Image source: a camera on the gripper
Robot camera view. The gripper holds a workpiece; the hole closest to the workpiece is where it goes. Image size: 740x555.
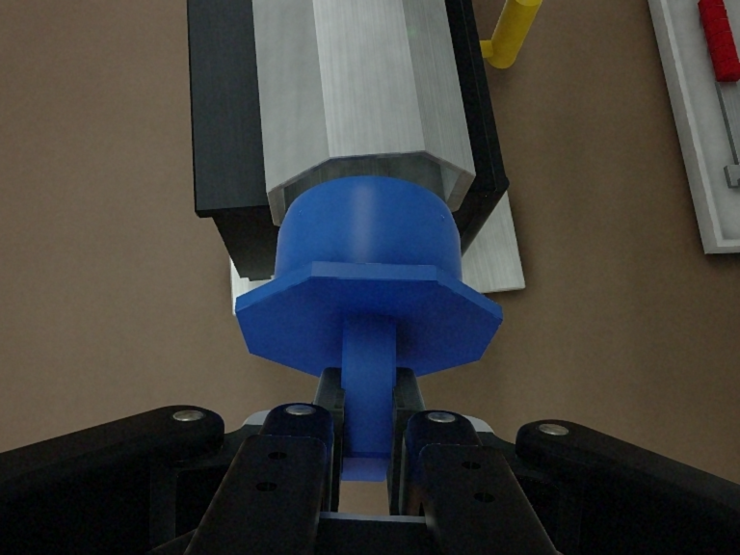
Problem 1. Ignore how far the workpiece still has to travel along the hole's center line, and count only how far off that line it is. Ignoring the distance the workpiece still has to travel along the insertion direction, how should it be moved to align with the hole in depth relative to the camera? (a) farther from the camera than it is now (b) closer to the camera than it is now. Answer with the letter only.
a
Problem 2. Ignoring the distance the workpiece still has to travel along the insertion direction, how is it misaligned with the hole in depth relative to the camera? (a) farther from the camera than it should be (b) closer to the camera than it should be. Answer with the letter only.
b
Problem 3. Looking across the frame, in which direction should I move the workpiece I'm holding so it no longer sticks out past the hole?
To the right.
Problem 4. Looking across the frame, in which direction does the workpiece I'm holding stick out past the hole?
To the left.
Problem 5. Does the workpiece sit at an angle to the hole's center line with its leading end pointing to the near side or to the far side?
far side
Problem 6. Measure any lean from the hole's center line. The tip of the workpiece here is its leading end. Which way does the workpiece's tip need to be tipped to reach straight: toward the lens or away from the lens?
Toward the lens, by 12°.
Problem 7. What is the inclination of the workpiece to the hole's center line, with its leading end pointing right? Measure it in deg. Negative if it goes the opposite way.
7
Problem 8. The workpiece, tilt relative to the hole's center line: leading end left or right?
right
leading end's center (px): (369, 226)
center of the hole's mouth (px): (370, 202)
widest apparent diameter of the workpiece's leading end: 170 px
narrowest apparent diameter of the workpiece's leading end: 93 px
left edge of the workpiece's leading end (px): (285, 228)
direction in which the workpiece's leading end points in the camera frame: [0.01, -0.88, 0.47]
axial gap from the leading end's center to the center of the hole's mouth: 11.0 mm
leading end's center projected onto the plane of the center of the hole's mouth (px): (364, 189)
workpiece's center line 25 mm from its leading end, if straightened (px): (380, 314)
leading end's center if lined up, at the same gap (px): (374, 237)
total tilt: 14°
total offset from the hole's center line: 9.1 mm
